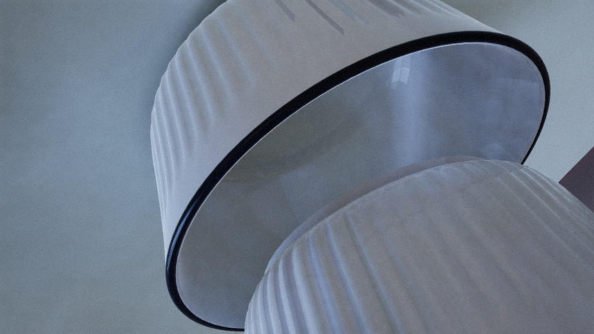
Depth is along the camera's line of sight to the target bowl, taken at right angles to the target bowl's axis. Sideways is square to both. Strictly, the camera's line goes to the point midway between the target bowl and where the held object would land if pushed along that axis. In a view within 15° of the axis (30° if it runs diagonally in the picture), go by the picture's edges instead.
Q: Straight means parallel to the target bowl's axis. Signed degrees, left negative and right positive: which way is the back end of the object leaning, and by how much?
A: -5°

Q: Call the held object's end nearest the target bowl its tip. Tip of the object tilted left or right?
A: Right

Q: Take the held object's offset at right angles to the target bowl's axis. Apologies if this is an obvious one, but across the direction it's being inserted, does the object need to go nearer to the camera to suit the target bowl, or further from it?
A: nearer
